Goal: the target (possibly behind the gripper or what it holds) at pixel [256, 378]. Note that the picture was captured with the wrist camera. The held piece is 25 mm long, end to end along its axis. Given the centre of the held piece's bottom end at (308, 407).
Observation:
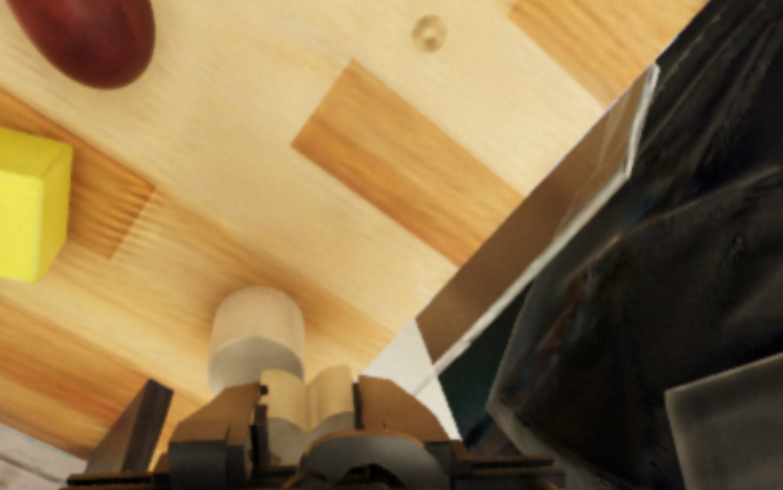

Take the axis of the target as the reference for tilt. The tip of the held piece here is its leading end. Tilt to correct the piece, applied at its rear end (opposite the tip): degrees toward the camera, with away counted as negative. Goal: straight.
-9°

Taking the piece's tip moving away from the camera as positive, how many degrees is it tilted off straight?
9°

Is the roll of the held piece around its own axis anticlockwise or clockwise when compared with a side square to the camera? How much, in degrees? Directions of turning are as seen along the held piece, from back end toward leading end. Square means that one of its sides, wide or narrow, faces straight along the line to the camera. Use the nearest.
2° anticlockwise
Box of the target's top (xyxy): [206, 336, 306, 416]
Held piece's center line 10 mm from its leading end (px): (309, 425)
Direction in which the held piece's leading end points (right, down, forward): [-0.03, -0.42, 0.91]
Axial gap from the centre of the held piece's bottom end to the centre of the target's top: 1.37 cm
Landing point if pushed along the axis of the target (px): (307, 377)
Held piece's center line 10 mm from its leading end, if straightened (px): (310, 430)
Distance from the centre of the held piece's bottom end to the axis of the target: 1.48 cm
